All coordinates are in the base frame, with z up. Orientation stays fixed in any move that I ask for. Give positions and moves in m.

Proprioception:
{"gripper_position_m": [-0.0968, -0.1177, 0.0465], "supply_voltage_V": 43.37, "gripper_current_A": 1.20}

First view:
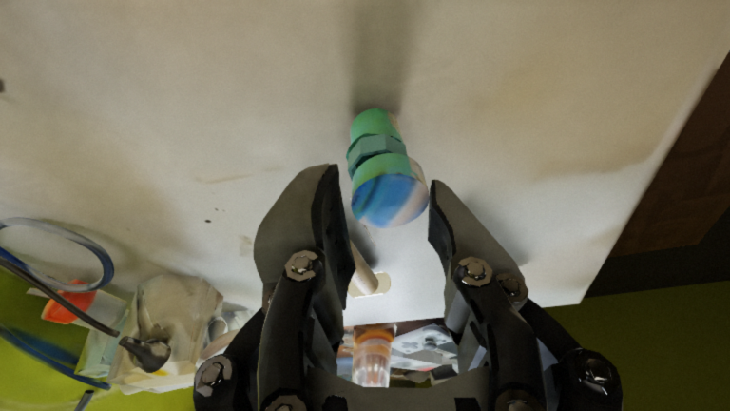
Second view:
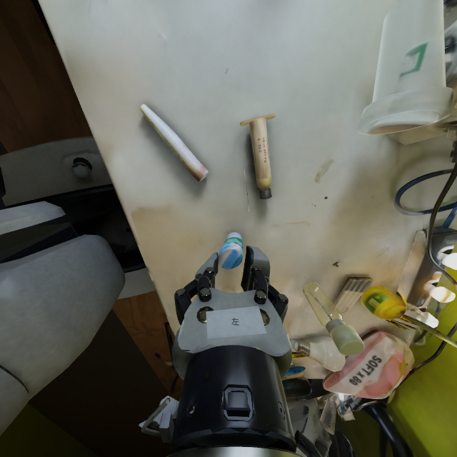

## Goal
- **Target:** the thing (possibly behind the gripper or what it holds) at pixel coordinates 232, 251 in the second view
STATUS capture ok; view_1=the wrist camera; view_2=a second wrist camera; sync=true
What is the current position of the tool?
[-0.0968, -0.1177, 0.0465]
